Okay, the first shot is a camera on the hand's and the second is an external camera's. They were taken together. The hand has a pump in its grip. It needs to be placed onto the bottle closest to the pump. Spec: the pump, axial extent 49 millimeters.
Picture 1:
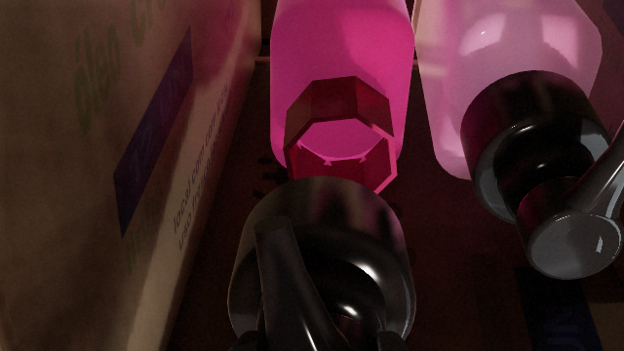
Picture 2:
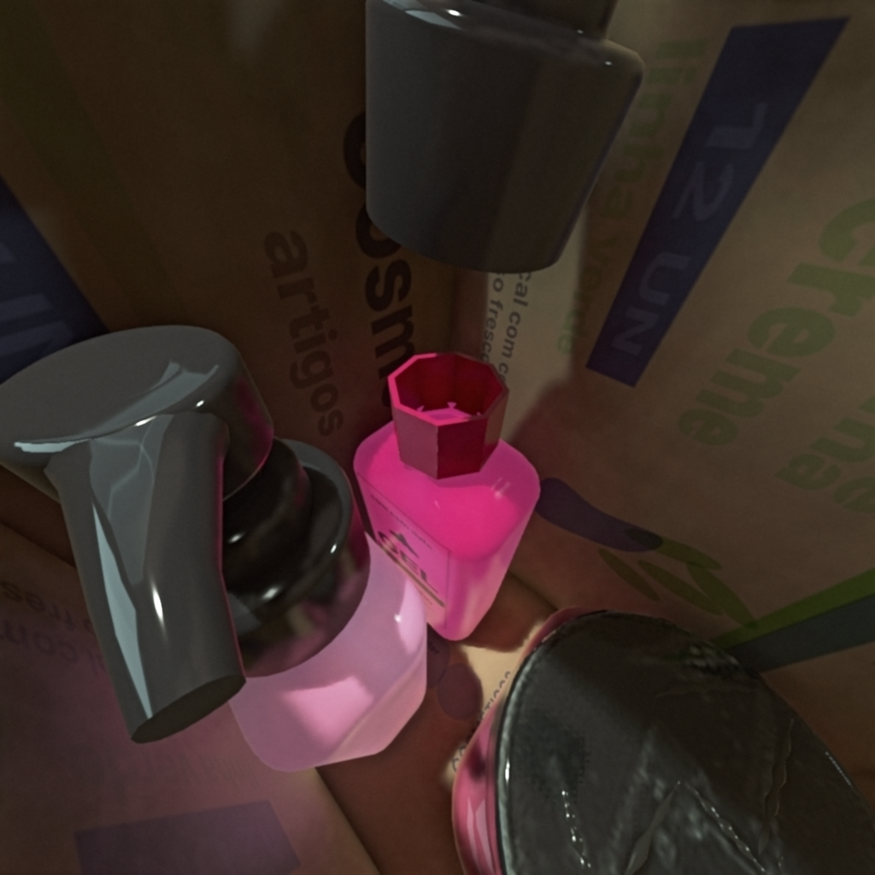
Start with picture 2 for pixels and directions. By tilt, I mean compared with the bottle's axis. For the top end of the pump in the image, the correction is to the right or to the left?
left
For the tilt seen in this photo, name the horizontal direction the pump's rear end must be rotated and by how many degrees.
Left, 10°
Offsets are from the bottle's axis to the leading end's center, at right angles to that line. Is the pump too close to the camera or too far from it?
Too far
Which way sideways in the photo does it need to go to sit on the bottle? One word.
left
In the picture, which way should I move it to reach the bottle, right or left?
left
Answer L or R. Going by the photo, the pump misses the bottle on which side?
R
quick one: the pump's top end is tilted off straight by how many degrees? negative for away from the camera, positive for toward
+7°
